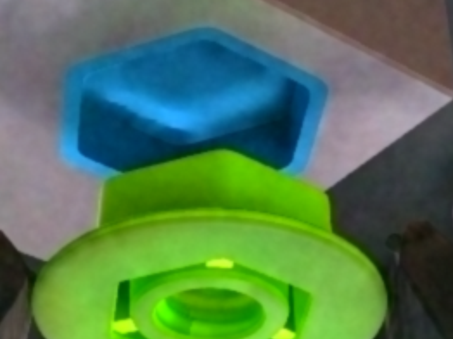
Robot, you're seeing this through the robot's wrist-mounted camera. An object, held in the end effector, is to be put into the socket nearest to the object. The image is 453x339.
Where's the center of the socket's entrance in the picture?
[191, 122]

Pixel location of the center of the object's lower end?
[209, 220]

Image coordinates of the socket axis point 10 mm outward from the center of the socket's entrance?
[191, 195]

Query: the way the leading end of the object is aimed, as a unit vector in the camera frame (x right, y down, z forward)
[0.00, -0.81, 0.59]

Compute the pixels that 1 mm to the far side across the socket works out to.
5.5

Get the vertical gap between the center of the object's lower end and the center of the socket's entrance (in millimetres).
11

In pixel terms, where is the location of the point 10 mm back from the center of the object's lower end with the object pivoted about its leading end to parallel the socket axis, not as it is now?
[210, 300]

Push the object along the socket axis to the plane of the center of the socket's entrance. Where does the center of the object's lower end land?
[208, 136]

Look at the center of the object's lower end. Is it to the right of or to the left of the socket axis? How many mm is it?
2 mm right

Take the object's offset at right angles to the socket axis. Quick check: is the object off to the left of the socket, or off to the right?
It's off to the right.

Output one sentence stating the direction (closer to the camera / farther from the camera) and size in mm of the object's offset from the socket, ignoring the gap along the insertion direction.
The object is 3 mm farther from the camera.

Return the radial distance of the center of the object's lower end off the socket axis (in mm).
3

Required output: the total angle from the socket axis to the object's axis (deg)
1
